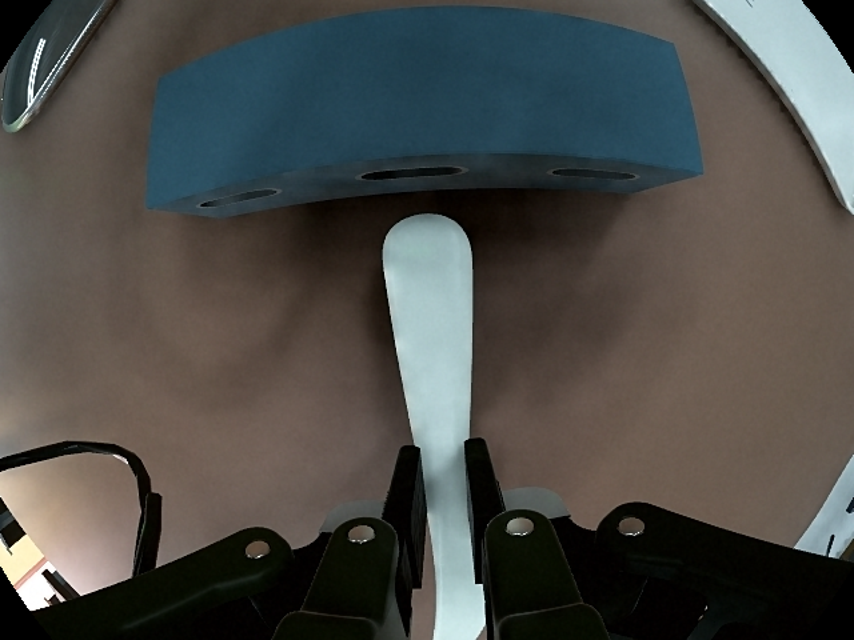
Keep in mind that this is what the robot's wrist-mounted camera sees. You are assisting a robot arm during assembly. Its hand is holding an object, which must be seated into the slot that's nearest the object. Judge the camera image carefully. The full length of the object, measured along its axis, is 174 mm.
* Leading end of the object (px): (423,214)
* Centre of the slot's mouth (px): (411,173)
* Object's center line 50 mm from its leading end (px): (437,395)
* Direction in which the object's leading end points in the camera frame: [-0.08, -1.00, 0.00]
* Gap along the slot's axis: 1.0 cm
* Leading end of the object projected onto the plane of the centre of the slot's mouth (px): (421,180)
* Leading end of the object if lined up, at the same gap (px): (413,210)
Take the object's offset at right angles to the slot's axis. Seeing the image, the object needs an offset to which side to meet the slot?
The left
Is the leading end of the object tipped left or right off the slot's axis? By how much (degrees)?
Left, 1.0°
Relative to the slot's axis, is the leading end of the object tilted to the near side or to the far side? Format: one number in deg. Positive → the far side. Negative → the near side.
10.3
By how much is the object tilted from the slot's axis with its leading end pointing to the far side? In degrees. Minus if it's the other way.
10.3
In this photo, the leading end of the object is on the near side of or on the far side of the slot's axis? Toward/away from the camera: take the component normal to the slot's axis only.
Far side
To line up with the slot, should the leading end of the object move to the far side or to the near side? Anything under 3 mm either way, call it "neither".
Near side
